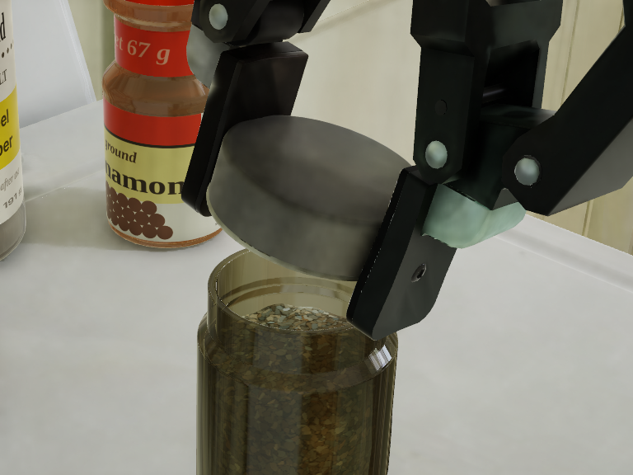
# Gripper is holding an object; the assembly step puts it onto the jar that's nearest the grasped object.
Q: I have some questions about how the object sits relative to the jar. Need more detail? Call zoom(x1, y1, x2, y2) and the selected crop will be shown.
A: zoom(120, 70, 450, 400)
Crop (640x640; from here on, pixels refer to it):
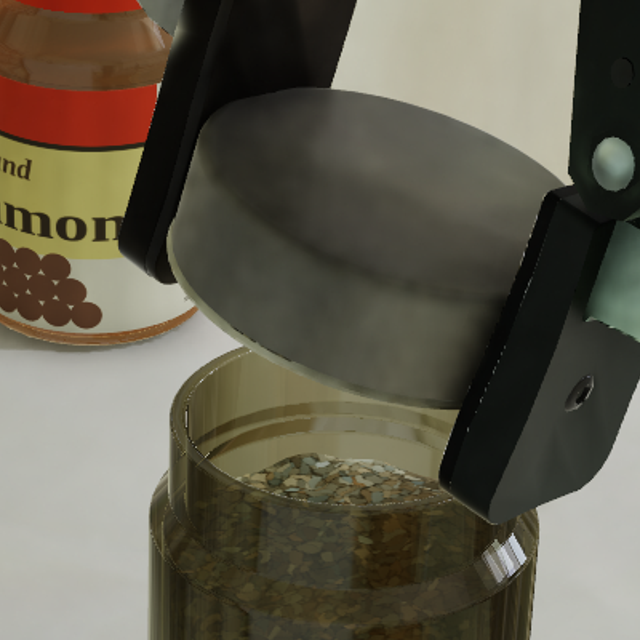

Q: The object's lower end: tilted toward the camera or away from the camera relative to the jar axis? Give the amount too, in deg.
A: away, 1 degree

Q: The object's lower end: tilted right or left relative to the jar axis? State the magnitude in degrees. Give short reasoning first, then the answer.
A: Lower end at (369, 293)
10 mm back along its center line: (394, 214)
If it were straight, that would be at (373, 210)
The difference has a component of 21.9 px right
At about 9.39 px/mm, that's 21.9 / 9.39 = 2.3 mm
Its top leans asin(2.3 / 10) = 13° that way, so its lower end points left
Final answer: left, 13 degrees

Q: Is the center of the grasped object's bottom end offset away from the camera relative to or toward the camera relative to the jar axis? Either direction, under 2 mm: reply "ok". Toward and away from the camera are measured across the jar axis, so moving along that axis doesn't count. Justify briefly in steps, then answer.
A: Lower end at (369, 293), jar at (348, 416)
Gap along the axis ≈ 13.0 mm
Pushed straight on, it lands at (363, 397)
Its miss has a component of 19.3 px away from the camera
Scale that way ≈ 4.58 px/mm
Offset = 19.3 / 4.58 = 4.2 mm
Final answer: away
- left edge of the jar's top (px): (168, 407)
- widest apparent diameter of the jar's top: 358 px
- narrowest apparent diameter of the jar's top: 181 px
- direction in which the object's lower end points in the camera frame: [-0.28, 0.84, 0.47]
